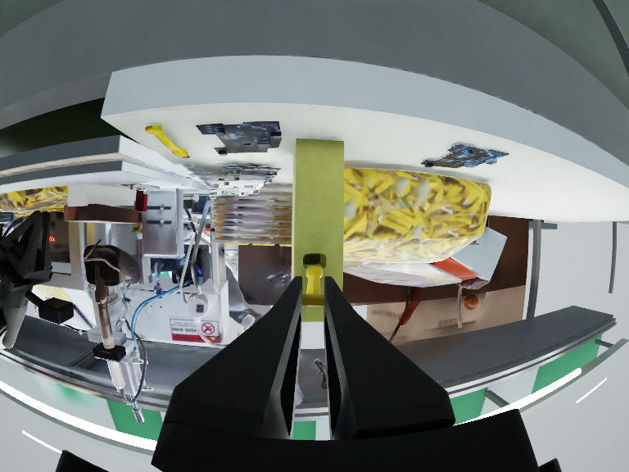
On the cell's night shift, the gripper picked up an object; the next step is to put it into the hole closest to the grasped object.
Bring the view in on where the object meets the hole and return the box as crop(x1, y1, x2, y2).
crop(260, 230, 360, 330)
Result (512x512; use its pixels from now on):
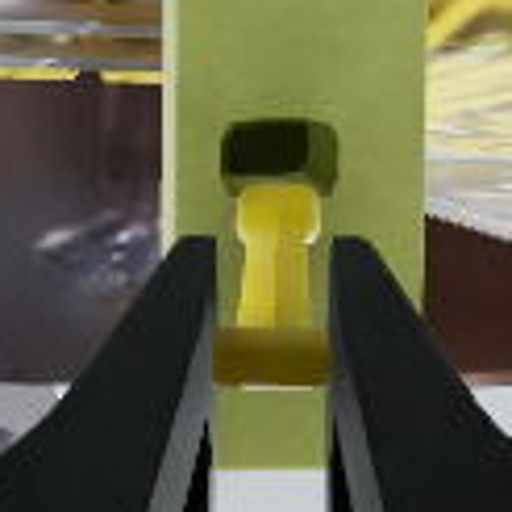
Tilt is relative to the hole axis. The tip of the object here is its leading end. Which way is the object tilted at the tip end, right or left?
Right
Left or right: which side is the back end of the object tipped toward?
Left
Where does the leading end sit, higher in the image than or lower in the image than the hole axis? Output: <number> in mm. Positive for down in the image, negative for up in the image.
3.4
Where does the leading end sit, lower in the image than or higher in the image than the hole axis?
Lower
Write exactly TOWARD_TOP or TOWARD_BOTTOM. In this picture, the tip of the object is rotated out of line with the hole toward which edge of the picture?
TOWARD_TOP
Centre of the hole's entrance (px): x=280, y=159
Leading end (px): x=279, y=188
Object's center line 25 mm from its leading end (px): x=277, y=238
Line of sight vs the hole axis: 9.1°
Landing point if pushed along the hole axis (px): x=277, y=186
